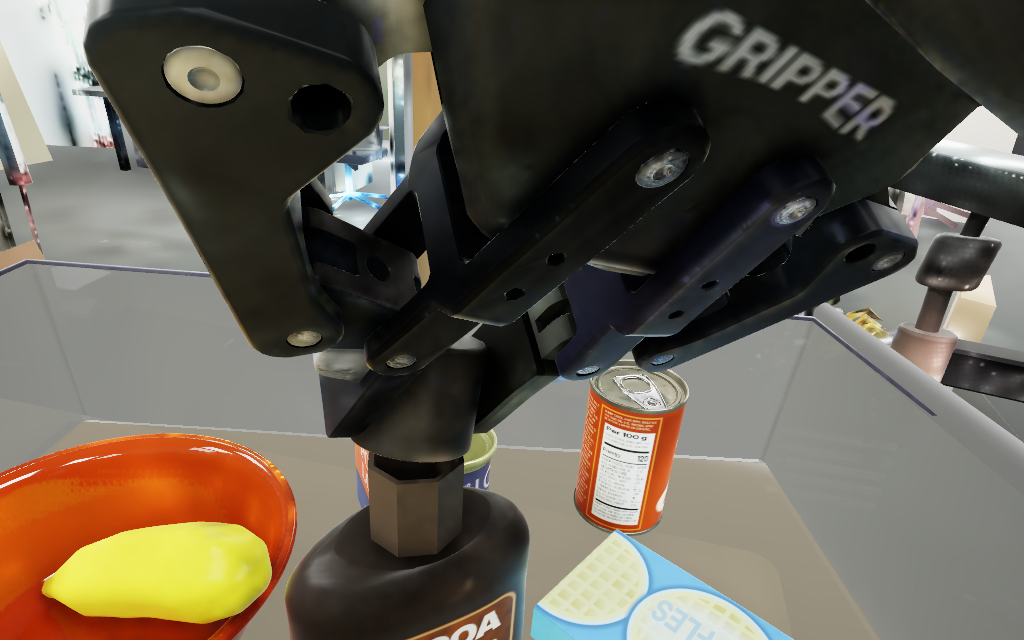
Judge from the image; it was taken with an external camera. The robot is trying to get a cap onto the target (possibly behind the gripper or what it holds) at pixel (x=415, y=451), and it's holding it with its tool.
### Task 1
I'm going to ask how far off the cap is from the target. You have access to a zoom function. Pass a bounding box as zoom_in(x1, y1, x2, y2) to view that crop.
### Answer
zoom_in(310, 350, 520, 560)
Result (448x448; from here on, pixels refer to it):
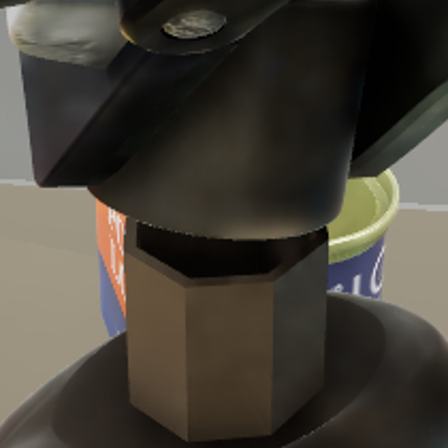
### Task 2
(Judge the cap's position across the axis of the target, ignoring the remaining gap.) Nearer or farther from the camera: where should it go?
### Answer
farther
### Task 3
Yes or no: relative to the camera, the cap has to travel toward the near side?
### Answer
No
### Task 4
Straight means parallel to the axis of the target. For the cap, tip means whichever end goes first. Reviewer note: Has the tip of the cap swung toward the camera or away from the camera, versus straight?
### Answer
The tip has swung 17° toward the camera.
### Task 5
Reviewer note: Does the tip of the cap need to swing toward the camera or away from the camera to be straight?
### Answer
The tip needs to swing 17° away from the camera.
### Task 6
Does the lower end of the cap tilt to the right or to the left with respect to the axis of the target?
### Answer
left
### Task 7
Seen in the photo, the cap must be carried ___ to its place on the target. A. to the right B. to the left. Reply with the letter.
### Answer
A
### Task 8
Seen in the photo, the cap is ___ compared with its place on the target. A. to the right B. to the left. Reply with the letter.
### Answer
B
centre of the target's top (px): (226, 217)
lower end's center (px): (214, 189)
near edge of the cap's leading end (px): (221, 240)
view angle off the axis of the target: 52 deg
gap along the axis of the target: 0.0049 m
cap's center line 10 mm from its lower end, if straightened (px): (213, 116)
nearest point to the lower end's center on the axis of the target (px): (225, 183)
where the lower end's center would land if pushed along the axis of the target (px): (214, 223)
